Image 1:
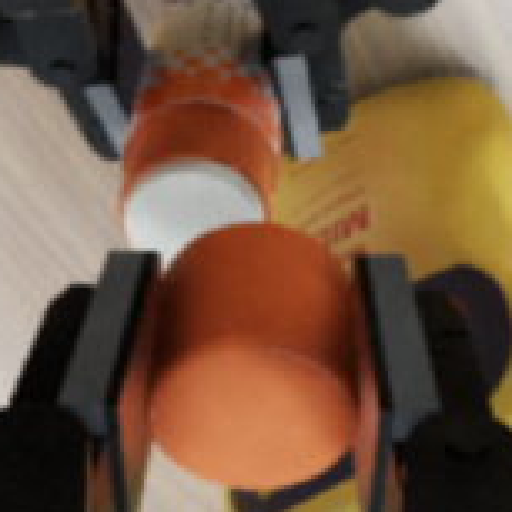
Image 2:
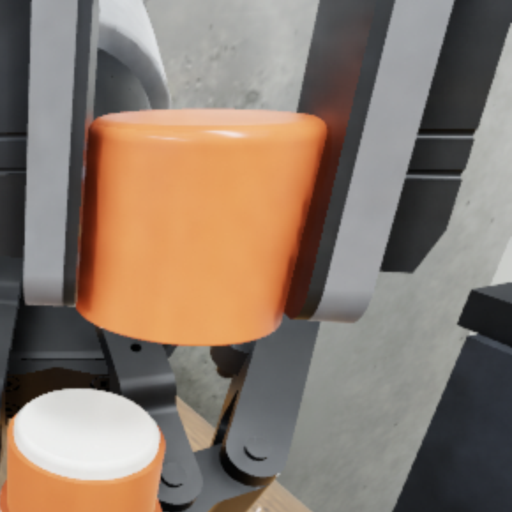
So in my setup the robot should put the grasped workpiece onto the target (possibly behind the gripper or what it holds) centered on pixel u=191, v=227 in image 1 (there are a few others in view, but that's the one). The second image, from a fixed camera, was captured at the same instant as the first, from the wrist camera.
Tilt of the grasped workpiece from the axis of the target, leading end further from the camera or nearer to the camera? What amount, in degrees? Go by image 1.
Further, 3°
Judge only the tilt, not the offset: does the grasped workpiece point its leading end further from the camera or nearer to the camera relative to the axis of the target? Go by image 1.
Further
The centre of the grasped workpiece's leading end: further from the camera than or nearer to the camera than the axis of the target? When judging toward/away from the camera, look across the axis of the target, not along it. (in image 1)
Nearer
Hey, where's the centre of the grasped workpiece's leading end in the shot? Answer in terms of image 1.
[256, 300]
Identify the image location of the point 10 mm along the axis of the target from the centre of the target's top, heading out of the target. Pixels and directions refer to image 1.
[186, 266]
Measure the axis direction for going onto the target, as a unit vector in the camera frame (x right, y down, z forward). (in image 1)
[0.05, -0.54, 0.84]
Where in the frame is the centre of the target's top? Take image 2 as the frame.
[84, 421]
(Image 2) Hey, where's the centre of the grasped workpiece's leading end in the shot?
[173, 306]
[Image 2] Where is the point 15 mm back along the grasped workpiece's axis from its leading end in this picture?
[190, 197]
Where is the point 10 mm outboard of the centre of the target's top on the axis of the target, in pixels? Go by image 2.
[89, 366]
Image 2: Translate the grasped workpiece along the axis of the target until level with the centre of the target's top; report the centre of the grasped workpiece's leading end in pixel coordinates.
[156, 421]
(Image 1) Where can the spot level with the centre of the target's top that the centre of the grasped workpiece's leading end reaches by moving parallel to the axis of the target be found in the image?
[260, 220]
